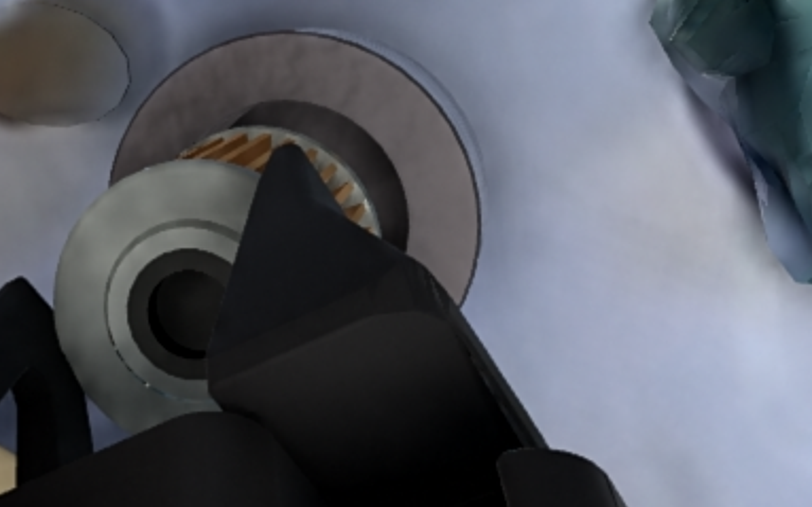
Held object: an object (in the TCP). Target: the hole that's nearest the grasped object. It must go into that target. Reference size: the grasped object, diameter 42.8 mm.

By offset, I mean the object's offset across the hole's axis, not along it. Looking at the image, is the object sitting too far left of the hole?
Yes

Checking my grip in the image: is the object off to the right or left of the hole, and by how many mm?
Left, 3.4 mm

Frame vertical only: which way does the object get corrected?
Toward the top

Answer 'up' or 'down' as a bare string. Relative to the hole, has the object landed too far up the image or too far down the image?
down
